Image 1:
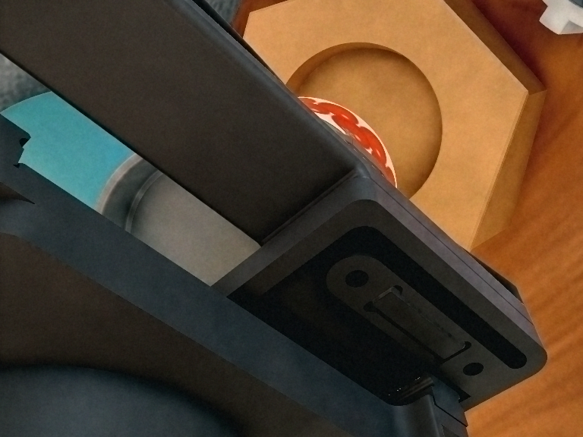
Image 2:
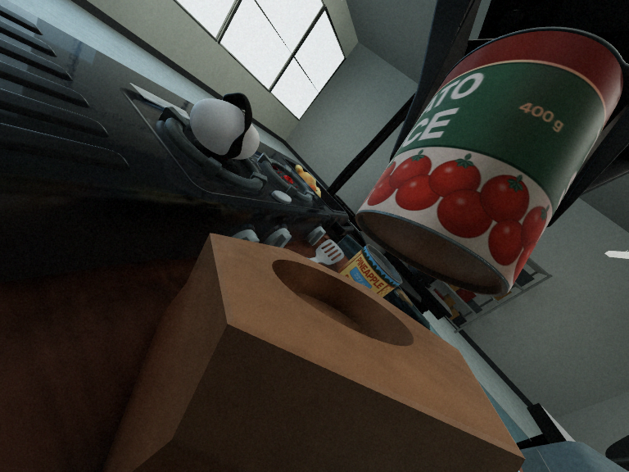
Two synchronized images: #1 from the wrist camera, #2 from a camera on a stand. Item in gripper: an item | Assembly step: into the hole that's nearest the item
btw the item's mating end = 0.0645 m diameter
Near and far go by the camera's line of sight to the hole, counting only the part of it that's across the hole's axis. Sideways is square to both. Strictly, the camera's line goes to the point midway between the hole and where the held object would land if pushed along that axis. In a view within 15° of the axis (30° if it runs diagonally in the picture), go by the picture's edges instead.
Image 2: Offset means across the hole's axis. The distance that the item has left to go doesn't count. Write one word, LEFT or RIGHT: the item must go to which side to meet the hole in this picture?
LEFT
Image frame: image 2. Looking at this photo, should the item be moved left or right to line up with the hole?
It should be moved left.
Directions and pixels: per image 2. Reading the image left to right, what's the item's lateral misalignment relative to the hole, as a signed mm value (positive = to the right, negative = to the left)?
+21.5 mm
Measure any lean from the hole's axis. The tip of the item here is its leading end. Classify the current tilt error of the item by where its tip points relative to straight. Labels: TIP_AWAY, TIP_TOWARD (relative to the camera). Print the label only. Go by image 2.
TIP_TOWARD
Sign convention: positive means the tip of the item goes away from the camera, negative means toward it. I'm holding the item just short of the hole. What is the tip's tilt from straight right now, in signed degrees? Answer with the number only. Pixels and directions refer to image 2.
-8
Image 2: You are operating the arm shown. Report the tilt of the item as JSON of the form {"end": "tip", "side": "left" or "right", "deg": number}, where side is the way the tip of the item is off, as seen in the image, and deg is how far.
{"end": "tip", "side": "left", "deg": 5}
